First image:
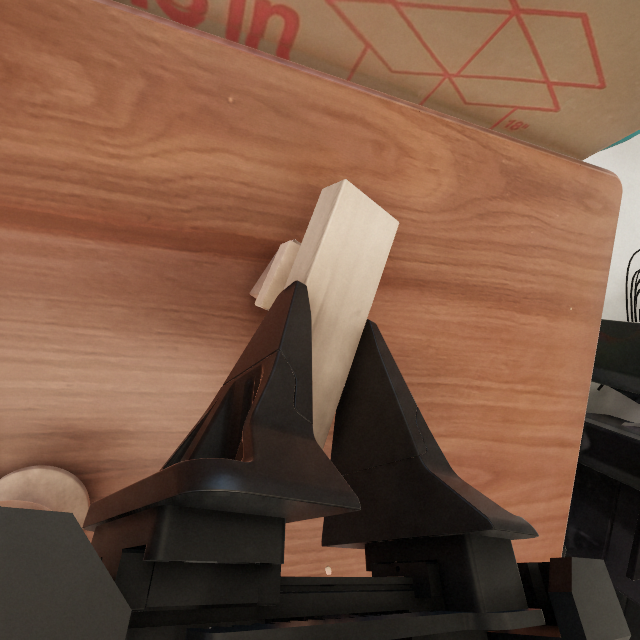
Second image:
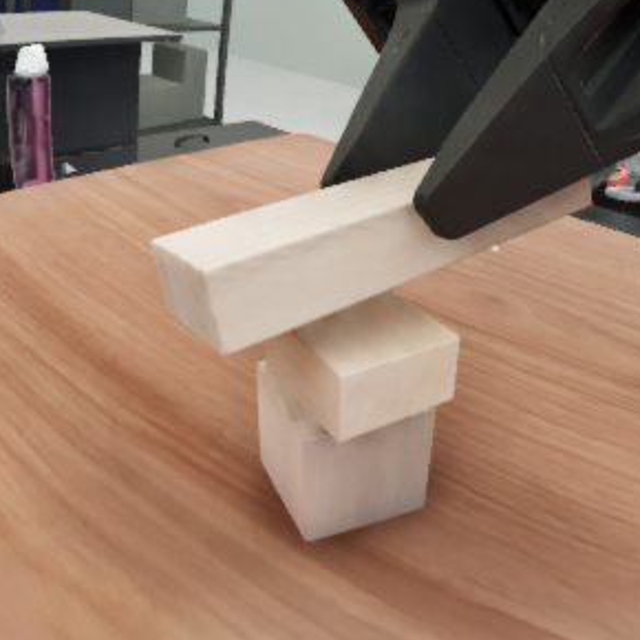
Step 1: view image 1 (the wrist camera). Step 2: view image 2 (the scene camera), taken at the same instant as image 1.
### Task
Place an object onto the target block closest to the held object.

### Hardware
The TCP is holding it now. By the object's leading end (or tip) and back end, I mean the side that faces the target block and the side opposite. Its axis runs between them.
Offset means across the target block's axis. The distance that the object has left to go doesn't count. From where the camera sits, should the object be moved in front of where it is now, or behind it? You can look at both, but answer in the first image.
behind
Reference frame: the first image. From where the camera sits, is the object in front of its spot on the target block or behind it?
in front
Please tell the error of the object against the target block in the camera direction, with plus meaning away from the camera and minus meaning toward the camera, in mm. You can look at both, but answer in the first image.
-0.8 mm
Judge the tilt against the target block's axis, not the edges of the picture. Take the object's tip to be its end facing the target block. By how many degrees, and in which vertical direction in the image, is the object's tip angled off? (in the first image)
4.3° down
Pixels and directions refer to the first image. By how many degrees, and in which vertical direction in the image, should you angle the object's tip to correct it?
4.3° up
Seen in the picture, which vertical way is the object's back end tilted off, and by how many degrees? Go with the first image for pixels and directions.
Up, 4.3°
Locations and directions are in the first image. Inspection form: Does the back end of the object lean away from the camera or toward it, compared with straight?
The back end leans 15.5° away from the camera.
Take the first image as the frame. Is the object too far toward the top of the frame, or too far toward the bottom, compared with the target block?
Too far toward the bottom
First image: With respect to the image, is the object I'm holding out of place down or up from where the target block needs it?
down
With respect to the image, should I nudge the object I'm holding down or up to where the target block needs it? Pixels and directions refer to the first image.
up
